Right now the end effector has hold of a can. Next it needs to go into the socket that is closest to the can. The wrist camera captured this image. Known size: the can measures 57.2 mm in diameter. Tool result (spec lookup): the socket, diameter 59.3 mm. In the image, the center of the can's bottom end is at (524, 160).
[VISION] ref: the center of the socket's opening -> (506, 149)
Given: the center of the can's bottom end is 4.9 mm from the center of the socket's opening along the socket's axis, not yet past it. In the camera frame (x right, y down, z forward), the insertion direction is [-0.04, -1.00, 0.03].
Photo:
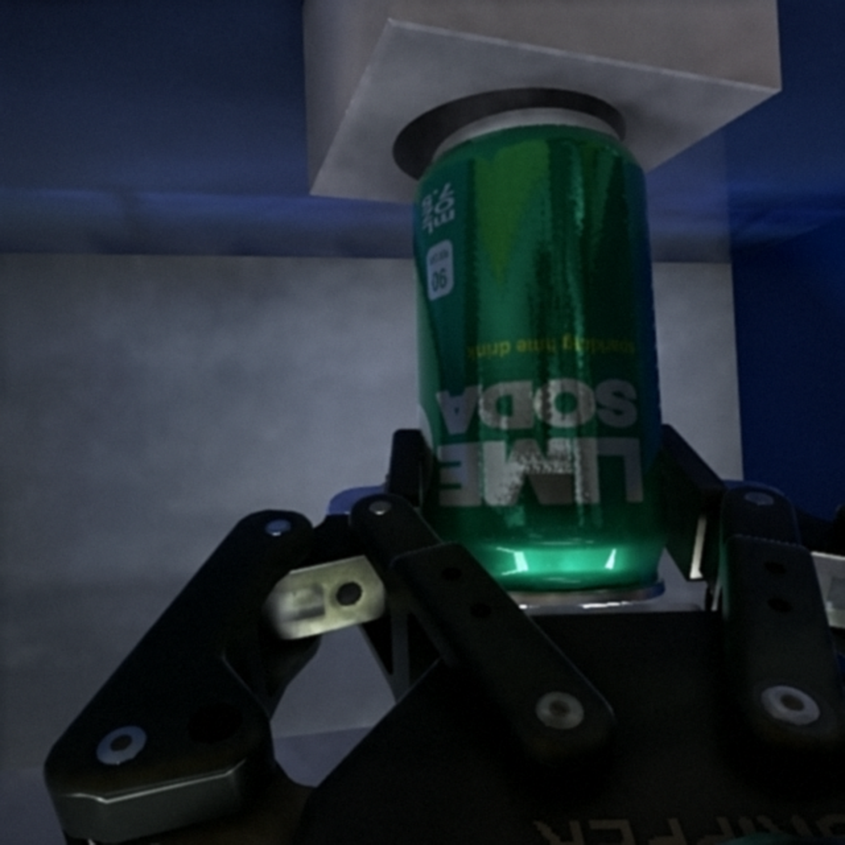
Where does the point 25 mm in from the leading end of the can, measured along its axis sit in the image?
(528, 255)
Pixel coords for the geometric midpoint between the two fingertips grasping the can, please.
(528, 452)
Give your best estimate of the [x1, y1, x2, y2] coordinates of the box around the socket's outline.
[392, 87, 625, 192]
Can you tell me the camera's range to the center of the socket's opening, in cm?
18.7 cm
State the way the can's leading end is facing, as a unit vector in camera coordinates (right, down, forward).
[-0.03, -0.99, 0.11]
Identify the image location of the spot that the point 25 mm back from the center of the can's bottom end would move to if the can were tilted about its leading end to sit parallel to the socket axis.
(528, 258)
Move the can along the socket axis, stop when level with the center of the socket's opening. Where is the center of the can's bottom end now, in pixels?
(523, 141)
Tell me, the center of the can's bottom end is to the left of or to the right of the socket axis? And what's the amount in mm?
4.3 mm right
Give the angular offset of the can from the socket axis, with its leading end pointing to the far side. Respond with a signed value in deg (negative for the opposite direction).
5
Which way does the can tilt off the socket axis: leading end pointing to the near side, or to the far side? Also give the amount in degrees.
5° to the far side
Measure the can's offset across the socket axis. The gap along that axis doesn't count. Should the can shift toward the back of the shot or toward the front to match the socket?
Toward the back
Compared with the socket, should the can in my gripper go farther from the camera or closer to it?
It should go farther from the camera.
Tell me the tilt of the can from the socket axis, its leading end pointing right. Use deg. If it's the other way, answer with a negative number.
0
